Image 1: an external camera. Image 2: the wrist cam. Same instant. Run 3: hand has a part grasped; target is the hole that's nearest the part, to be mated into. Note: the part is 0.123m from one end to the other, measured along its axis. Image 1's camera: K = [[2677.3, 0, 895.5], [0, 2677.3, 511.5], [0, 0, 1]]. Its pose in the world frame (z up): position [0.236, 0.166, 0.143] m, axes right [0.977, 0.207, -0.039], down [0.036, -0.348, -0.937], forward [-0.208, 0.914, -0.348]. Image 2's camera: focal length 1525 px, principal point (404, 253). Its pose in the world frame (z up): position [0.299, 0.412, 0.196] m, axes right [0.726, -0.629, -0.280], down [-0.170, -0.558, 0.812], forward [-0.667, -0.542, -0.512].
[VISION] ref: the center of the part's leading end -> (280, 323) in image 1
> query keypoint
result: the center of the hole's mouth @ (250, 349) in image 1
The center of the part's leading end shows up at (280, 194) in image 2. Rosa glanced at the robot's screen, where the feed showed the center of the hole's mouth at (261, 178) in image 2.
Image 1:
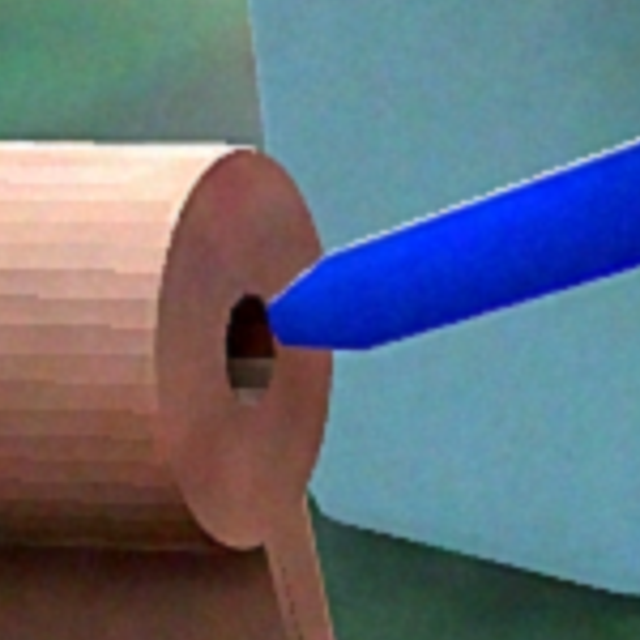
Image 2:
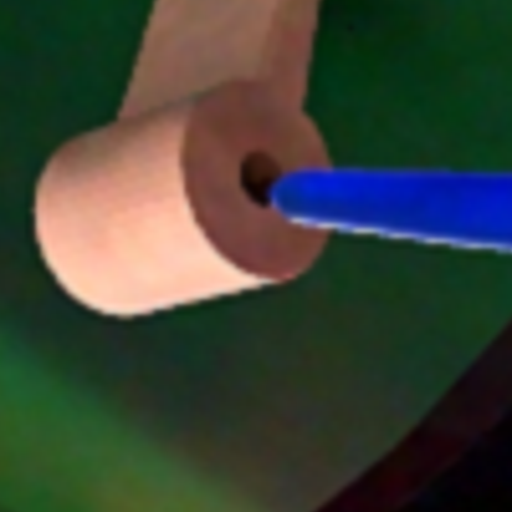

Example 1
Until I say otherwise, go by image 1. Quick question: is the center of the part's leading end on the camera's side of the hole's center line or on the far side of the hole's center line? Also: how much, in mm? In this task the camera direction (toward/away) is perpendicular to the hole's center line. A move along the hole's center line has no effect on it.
Camera's side, 2.1 mm
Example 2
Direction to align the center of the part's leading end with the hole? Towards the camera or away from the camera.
Away
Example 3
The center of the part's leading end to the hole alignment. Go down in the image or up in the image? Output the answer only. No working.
Down
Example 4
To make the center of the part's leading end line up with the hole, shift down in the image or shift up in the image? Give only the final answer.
Down
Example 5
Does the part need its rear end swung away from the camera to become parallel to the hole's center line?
Yes
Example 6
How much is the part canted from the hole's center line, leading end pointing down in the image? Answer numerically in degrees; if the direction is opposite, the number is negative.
18
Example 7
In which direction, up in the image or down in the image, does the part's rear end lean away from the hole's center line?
Up
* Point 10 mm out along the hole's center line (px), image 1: (392, 353)
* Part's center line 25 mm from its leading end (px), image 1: (624, 208)
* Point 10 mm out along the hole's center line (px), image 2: (315, 162)
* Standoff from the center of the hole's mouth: 3.1 mm
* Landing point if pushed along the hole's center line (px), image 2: (264, 199)
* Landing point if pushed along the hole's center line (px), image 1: (236, 322)
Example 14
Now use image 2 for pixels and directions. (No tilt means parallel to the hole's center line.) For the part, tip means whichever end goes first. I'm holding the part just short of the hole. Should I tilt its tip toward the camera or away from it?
Toward the camera.
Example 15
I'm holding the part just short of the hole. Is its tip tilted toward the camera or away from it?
Away from the camera.
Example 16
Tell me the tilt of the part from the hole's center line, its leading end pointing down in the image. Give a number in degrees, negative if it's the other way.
-10
